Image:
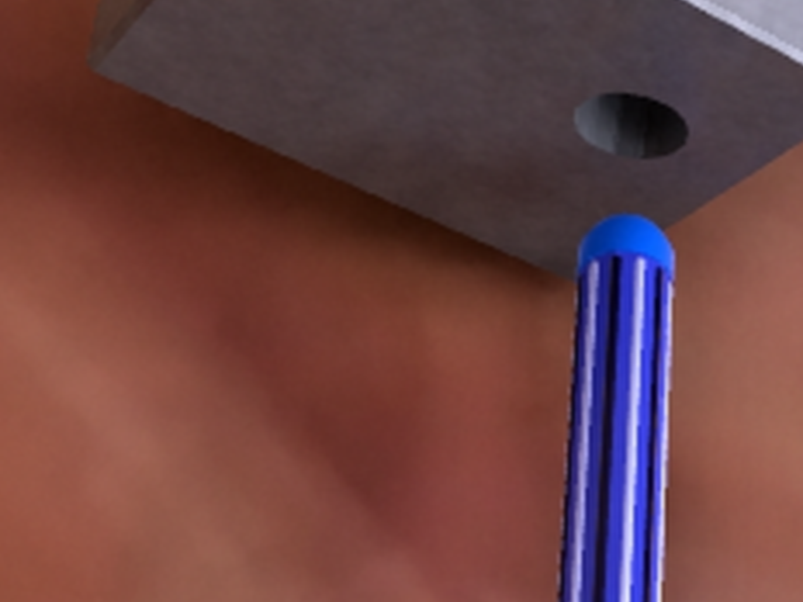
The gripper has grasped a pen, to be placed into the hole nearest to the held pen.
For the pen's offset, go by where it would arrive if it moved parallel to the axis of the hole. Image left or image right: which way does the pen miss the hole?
Image right
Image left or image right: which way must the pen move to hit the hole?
Image left
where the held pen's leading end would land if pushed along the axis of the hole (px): (637, 159)
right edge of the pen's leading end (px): (674, 243)
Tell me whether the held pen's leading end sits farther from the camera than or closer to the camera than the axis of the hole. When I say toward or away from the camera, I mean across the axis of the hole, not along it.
farther
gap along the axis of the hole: 6.4 mm
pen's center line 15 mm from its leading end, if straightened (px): (600, 428)
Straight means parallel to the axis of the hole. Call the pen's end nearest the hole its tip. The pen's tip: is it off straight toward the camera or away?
Away, by 12°.
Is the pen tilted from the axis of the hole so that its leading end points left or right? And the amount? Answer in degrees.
4° left
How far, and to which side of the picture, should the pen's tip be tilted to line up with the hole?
4° to the right
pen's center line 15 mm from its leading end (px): (618, 407)
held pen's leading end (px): (626, 237)
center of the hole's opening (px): (631, 126)
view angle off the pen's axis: 49°
